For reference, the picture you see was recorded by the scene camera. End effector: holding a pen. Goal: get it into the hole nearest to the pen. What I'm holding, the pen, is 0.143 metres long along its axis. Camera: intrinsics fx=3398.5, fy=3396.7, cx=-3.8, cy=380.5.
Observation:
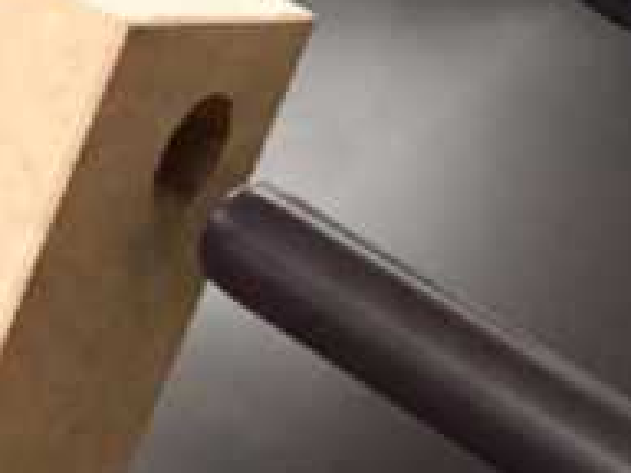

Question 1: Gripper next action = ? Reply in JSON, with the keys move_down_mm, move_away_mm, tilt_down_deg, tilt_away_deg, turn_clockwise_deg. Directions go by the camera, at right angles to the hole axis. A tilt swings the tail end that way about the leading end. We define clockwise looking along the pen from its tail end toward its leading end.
{"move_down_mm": -3.2, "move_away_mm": 0.6, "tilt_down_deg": -3, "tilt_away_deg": 5, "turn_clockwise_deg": 0}
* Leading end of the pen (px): (229, 225)
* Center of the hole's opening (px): (192, 154)
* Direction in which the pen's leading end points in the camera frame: [-0.72, -0.50, 0.48]
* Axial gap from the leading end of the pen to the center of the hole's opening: 5 mm
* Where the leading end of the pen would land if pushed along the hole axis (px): (168, 192)
